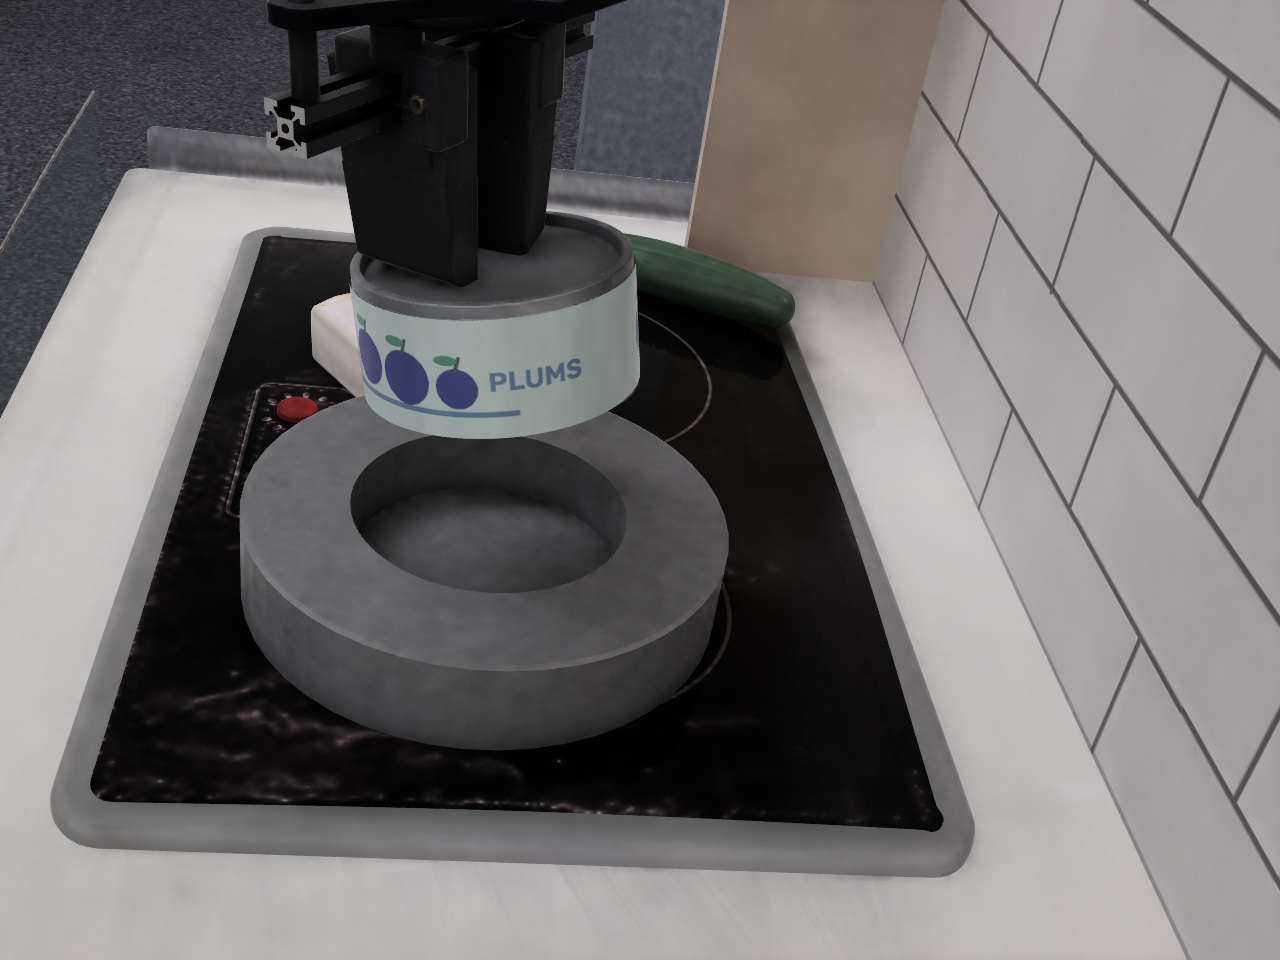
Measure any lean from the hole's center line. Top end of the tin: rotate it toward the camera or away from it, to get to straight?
Toward
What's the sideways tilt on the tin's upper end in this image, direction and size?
Left, 10°
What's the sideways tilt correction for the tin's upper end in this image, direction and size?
Right, 10°
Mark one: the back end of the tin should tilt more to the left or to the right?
right
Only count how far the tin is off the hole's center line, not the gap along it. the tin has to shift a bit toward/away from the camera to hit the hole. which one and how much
toward, 3.9 mm
